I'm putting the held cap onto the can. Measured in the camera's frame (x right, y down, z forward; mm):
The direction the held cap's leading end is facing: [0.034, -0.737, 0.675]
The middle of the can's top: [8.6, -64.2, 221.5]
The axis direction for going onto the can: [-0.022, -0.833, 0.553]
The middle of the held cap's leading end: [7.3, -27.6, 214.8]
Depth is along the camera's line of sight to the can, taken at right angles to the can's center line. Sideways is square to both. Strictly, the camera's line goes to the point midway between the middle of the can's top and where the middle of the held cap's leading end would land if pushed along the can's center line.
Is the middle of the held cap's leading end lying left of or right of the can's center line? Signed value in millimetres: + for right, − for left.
-3.1
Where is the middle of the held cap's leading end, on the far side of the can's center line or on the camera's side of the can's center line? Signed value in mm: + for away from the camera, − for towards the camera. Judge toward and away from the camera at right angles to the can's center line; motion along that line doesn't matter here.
14.6
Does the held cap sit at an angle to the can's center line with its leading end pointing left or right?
Right
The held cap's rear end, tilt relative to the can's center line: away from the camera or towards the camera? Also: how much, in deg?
9 degrees towards
